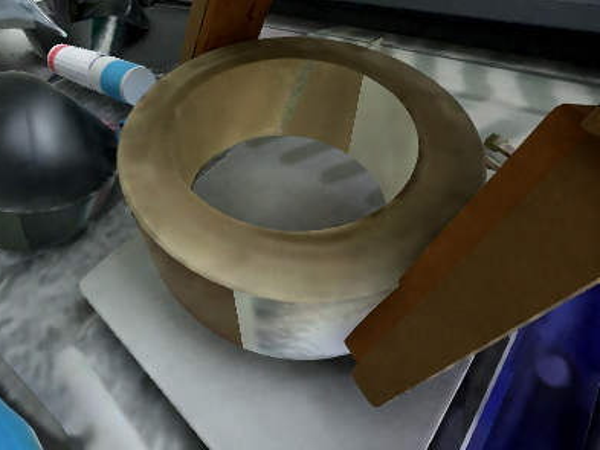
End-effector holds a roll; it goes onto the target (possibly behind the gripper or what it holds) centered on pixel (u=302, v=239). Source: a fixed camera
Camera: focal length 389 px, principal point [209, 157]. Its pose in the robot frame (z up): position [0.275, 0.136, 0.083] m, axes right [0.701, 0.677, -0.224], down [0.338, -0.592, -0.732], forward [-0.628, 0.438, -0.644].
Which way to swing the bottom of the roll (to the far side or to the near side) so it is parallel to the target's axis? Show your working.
Bottom at [283, 203]
10 mm back along its center line: [284, 167]
If it were straight, that would be at [277, 164]
The difference has a component of 3.0 px to the near side
At about 4.08 px/mm, that's 3.0 / 4.08 = 0.7 mm
Its rear end leans asin(0.7 / 10) = 4° that way, so its bottom points to the far side
Answer: near side
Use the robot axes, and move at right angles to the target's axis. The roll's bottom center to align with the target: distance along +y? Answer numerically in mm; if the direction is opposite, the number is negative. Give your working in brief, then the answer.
Move right ≈ 2.6 mm, along [0.76, 0.65, 0.00]
Move to the far side ≈ -0.3 mm, along [-0.65, 0.76, 0.00]
y: 2.6 × 0.65 + -0.3 × 0.76 = 1.5 mm
Answer: 1.5
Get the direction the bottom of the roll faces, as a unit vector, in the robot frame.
[-0.13, -0.02, -0.99]
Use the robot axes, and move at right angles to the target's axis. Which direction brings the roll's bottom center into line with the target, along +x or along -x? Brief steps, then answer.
Move right ≈ 2.6 mm, along [0.76, 0.65, 0.00]
Move to the far side ≈ -0.3 mm, along [-0.65, 0.76, 0.00]
x: 2.6 × 0.76 + -0.3 × -0.65 = 2.2 mm
Answer: +x
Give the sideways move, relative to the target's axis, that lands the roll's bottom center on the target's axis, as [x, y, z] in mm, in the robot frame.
[2.2, 1.5, 0.0]
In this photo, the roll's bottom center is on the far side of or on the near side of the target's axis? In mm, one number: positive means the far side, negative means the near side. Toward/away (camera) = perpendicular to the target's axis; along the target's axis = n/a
0.3
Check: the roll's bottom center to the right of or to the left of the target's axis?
left
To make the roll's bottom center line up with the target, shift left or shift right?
right
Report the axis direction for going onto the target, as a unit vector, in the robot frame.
[0.00, 0.00, -1.00]
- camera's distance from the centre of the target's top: 8.3 cm
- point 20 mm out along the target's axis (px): [294, 170]
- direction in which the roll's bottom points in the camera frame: [0.12, 0.69, 0.71]
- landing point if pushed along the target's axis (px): [289, 239]
